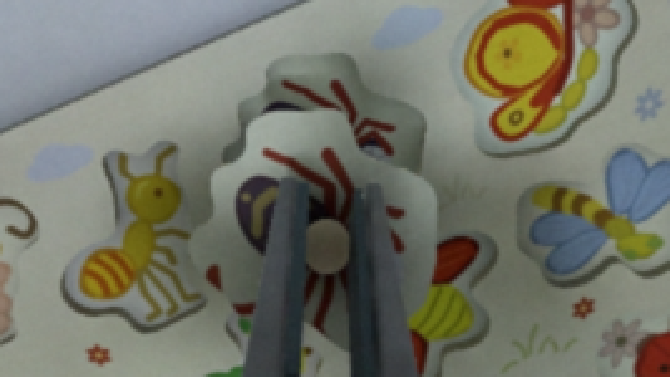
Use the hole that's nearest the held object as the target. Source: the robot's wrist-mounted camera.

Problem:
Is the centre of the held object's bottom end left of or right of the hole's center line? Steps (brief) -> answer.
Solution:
Leading end at (315, 228), hole at (326, 146)
Gap along the axis ≈ 31.4 mm
Pushed straight in, it lands at (312, 166)
Its miss has a component of 16.0 px left
Scale that way ≈ 3.08 px/mm
Offset = 16.0 / 3.08 = 5.2 mm
Final answer: left

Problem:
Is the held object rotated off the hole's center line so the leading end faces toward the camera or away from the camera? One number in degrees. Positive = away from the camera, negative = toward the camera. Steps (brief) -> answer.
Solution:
Leading end at (315, 228)
10 mm back along its center line: (316, 240)
If it were straight, that would be at (316, 253)
The difference has a component of 11.1 px toward the camera
At about 3.49 px/mm, that's 11.1 / 3.49 = 3.2 mm
Its back end leans asin(3.2 / 10) = 19° that way, so its leading end points away from the camera
Final answer: 19

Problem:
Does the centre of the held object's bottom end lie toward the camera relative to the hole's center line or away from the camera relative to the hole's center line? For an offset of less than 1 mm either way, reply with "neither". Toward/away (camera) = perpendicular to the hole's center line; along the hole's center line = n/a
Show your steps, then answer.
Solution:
Leading end at (315, 228), hole at (326, 146)
Gap along the axis ≈ 31.4 mm
Pushed straight in, it lands at (312, 166)
Its miss has a component of 19.4 px away from the camera
Scale that way ≈ 2.8 px/mm
Offset = 19.4 / 2.8 = 6.9 mm
Final answer: away

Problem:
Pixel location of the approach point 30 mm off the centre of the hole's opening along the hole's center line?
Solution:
(332, 200)

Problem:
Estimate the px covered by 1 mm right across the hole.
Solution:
3.1

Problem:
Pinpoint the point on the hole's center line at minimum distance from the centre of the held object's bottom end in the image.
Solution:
(333, 203)
